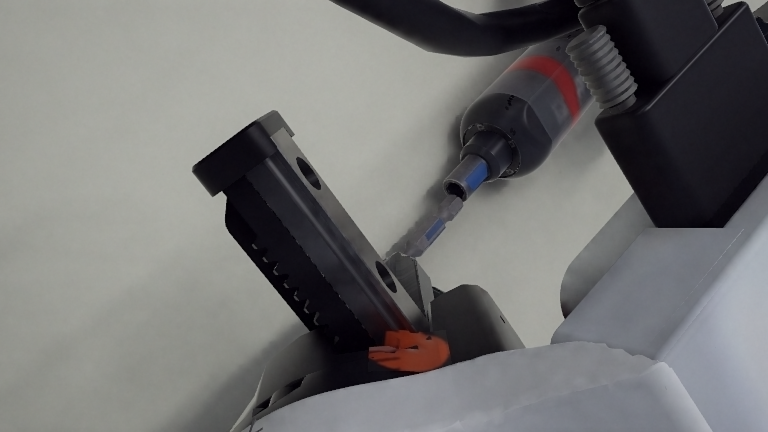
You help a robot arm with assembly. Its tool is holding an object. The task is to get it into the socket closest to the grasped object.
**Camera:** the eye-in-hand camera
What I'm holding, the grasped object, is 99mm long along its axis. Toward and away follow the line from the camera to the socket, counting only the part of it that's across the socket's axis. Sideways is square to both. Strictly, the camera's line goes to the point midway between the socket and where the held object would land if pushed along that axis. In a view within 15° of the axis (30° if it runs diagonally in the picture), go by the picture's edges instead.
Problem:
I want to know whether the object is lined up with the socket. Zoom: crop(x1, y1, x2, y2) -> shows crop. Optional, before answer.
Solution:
crop(400, 170, 510, 280)
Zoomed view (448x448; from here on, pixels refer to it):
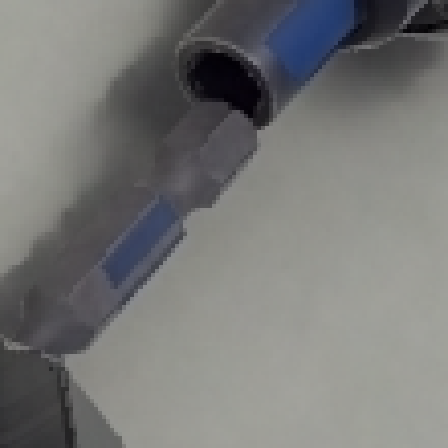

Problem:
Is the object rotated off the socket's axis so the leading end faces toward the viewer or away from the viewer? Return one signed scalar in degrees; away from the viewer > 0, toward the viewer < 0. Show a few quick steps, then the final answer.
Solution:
If it were straight, the object would be seen about 53° from end-on
It's seen about 53° from end-on
Its tail end leans 53 - 53 = 0°
=> 0

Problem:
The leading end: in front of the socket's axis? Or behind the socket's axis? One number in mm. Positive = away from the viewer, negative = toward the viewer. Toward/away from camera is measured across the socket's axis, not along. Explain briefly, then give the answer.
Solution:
Leading end at (229, 126), socket at (223, 86)
Gap along the axis ≈ 1.5 mm
Pushed straight in, it lands at (239, 115)
Its miss has a component of 11.8 px away from the viewer
Scale that way ≈ 7.23 px/mm
Offset = 11.8 / 7.23 = 1.6 mm
=> +1.6

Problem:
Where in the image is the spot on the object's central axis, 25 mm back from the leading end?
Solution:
(61, 315)

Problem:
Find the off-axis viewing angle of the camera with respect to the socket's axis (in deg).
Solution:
52°
